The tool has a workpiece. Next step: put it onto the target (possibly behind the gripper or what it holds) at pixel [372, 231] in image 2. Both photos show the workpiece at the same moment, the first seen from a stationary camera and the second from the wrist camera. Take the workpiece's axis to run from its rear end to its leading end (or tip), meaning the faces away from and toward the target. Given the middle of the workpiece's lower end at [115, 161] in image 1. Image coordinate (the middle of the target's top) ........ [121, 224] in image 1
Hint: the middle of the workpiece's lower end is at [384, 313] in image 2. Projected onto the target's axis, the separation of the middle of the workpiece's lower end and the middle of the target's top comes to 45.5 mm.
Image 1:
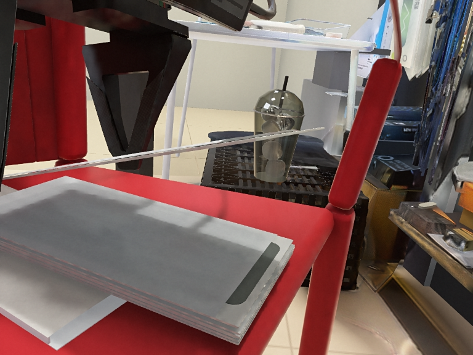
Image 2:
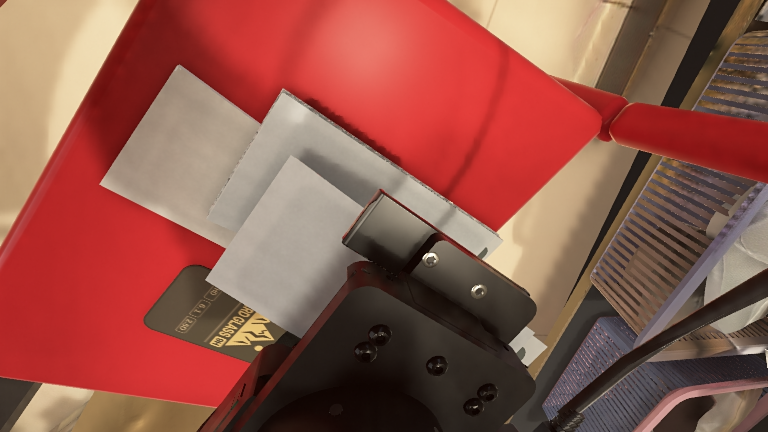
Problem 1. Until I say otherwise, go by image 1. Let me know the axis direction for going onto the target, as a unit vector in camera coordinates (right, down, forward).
[-0.10, 0.94, 0.32]

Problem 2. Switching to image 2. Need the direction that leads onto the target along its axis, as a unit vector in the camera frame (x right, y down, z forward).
[-0.21, -0.51, 0.84]

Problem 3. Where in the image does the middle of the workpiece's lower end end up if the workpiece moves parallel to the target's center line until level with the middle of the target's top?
[370, 263]

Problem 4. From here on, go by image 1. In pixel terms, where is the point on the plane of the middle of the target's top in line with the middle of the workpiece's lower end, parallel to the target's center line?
[116, 248]

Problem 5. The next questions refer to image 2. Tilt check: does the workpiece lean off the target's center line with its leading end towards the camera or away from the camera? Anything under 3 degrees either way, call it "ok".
Away

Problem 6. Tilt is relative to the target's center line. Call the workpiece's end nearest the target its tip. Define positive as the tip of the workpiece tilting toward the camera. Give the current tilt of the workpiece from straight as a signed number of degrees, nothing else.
-18.2

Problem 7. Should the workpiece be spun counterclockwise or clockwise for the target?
Counterclockwise

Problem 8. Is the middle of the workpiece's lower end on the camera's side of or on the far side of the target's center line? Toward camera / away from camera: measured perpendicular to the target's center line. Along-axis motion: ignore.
Far side

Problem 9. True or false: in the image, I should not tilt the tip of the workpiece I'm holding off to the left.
False

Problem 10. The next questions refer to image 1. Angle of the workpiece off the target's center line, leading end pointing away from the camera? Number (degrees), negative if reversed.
-16.8

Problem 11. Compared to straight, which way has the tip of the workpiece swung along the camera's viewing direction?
Toward the camera
